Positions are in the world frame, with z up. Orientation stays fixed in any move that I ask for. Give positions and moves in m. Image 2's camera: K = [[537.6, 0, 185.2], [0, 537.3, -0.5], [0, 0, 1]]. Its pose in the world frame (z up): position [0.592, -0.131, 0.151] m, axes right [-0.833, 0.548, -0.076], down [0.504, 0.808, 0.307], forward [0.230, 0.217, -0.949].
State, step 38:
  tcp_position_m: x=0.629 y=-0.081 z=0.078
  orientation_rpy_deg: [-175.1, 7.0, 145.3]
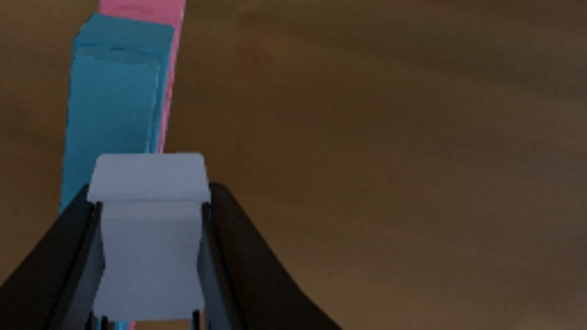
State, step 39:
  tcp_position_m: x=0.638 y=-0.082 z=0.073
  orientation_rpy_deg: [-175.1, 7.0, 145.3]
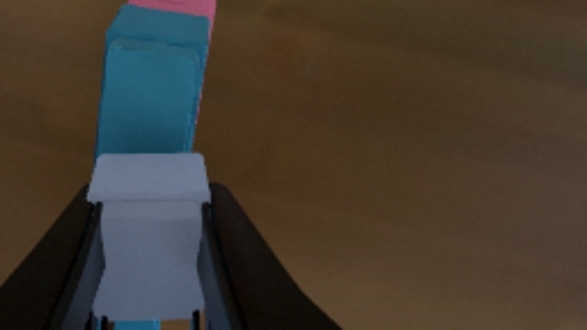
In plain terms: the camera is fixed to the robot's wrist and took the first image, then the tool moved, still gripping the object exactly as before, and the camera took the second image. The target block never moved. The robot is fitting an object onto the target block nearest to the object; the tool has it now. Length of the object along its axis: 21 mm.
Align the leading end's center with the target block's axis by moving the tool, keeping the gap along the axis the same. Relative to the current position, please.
x=-0.004 y=-0.010 z=0.000
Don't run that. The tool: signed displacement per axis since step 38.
x=0.009 y=-0.001 z=-0.005
